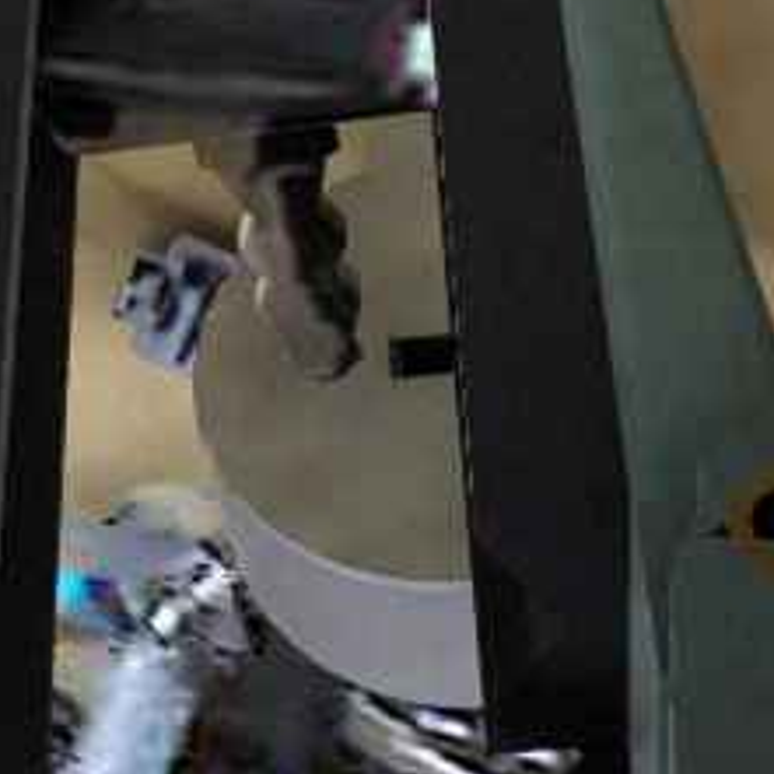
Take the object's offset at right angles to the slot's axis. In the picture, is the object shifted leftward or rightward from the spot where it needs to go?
It's shifted leftward.

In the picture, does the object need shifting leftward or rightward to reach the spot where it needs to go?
It needs shifting rightward.

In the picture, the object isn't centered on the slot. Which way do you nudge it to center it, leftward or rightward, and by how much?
Rightward, 9.8 mm

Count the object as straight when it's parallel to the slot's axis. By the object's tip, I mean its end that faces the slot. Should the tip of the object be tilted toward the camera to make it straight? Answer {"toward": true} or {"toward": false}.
{"toward": true}

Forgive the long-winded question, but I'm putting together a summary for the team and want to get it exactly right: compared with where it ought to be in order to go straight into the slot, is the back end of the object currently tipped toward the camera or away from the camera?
Toward

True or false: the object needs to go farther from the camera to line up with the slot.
True

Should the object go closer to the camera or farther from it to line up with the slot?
Farther
